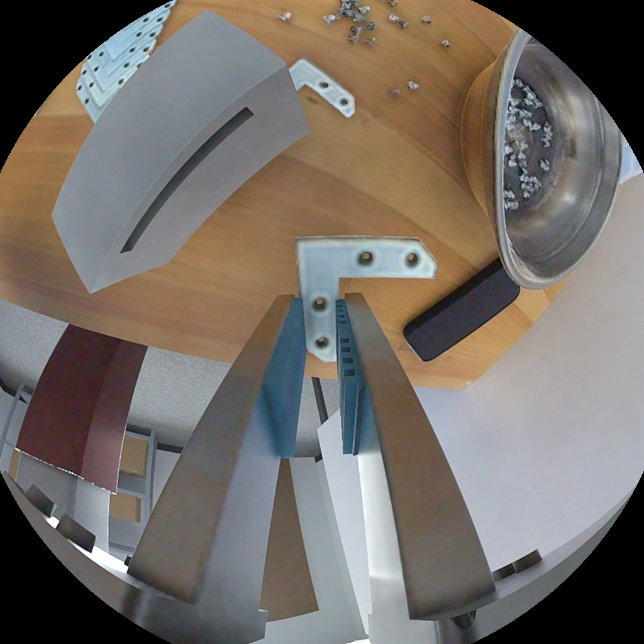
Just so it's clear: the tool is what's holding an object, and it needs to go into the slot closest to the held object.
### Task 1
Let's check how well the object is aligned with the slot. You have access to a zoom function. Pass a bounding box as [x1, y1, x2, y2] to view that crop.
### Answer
[70, 80, 440, 450]
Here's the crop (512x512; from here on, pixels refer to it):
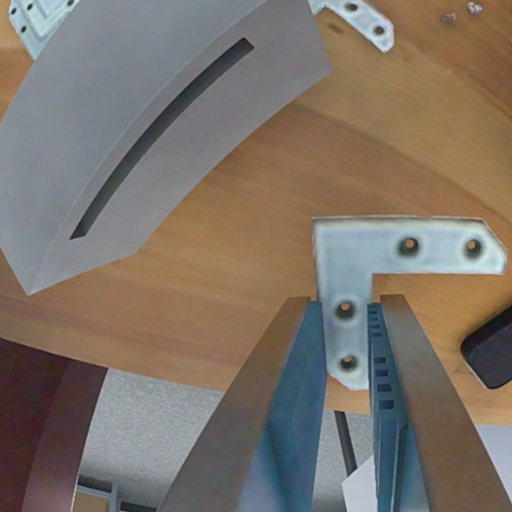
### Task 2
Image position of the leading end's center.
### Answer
(311, 217)
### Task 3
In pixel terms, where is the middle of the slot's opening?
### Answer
(143, 144)
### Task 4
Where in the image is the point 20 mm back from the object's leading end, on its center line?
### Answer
(376, 276)
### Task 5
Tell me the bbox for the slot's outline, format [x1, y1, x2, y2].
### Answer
[68, 35, 255, 240]
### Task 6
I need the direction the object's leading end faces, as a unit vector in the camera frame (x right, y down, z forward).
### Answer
[-0.73, -0.61, -0.30]
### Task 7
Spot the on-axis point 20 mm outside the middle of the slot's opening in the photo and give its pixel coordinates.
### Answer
(200, 221)
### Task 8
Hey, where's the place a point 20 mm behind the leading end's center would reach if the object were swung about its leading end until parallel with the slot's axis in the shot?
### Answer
(365, 288)
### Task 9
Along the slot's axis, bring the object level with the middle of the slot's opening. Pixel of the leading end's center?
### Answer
(230, 116)
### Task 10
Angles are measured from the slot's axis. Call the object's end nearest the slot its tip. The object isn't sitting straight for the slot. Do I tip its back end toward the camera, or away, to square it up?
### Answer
Toward
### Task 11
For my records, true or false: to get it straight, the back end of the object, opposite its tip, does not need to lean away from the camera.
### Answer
True
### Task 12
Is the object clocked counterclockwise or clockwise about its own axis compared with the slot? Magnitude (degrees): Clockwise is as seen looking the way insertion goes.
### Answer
0.7 degrees counterclockwise
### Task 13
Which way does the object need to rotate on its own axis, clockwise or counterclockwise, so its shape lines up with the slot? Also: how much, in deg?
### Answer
0.7 degrees clockwise
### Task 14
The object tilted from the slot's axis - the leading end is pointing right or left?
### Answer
Left
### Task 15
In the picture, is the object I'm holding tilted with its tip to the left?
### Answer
Yes
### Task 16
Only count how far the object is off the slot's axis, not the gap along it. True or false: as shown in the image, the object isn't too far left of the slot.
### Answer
True
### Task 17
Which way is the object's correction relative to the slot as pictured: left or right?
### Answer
Left
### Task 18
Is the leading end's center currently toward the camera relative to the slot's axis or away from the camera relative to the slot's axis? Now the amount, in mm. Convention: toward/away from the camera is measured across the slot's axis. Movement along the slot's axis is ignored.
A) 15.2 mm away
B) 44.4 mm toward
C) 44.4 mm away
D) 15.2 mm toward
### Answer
A
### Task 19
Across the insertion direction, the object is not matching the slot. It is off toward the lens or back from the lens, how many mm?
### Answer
Back from the lens, 15.2 mm.
